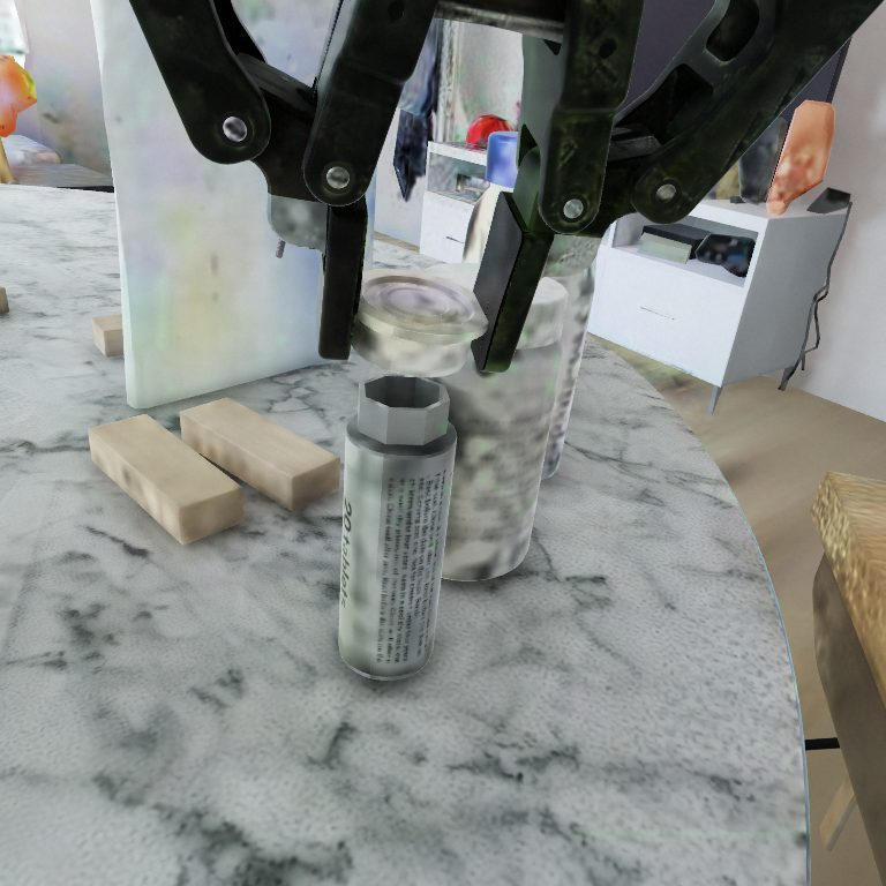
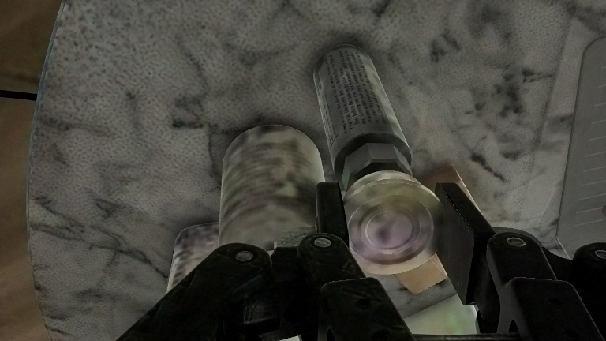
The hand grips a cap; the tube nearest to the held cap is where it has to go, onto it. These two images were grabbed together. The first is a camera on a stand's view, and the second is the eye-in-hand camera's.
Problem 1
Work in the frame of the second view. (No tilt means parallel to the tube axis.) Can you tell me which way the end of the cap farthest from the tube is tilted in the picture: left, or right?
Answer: Left
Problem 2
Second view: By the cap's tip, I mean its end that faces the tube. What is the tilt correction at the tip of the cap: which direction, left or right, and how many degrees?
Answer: Left, 3°
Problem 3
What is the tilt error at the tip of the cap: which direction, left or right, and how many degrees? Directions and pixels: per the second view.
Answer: Right, 3°
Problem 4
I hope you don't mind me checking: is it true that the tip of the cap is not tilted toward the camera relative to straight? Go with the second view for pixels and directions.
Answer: Yes
